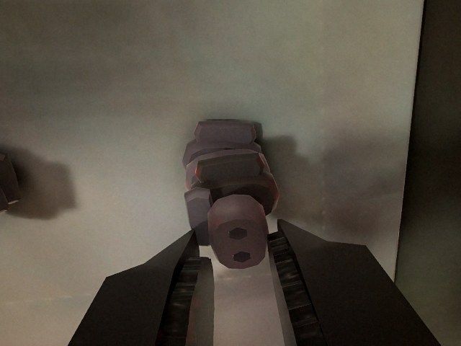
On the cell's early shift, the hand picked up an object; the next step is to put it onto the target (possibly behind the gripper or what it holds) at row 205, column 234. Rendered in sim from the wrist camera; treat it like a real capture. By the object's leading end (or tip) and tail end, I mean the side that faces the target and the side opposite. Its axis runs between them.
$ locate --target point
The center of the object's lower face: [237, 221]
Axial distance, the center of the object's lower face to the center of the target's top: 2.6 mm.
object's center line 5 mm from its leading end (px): [239, 237]
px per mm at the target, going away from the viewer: 3.4
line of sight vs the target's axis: 36.3°
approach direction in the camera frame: [-0.06, -0.53, 0.85]
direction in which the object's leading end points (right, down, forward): [-0.07, -0.70, 0.71]
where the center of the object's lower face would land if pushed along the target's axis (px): [236, 214]
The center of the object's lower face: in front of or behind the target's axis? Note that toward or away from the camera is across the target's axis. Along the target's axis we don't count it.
behind
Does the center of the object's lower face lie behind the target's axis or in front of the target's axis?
behind
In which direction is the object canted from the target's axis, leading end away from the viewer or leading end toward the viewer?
toward
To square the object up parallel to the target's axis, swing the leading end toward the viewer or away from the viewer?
away
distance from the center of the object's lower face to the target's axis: 3 mm
